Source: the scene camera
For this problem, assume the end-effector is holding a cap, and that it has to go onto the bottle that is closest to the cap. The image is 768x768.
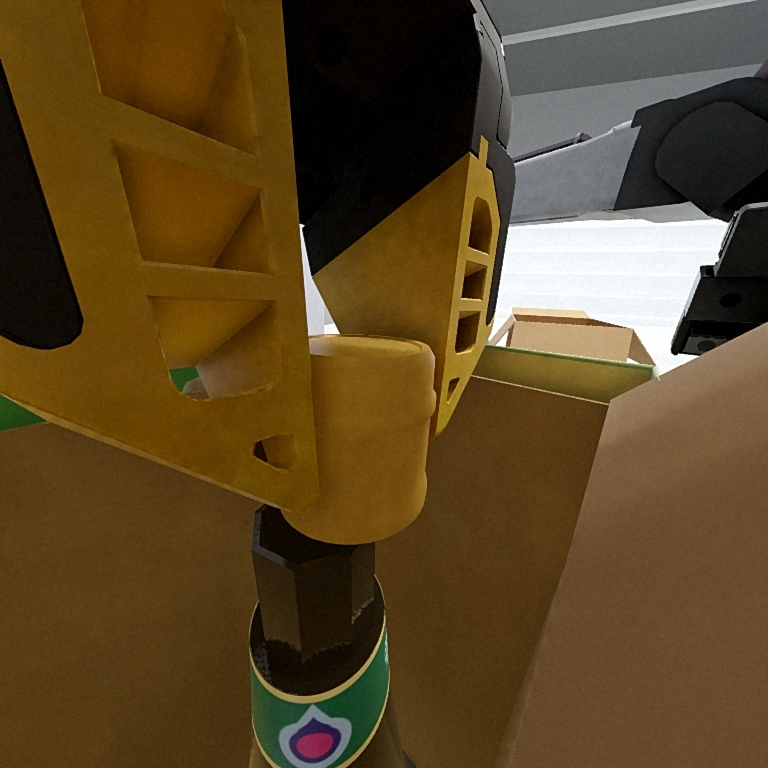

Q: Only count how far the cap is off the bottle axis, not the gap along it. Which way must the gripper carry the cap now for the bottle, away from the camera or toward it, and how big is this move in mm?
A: Toward the camera, 1.1 mm.
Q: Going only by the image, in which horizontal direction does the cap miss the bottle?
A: Rightward
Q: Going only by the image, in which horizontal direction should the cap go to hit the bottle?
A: Leftward
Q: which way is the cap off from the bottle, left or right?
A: right
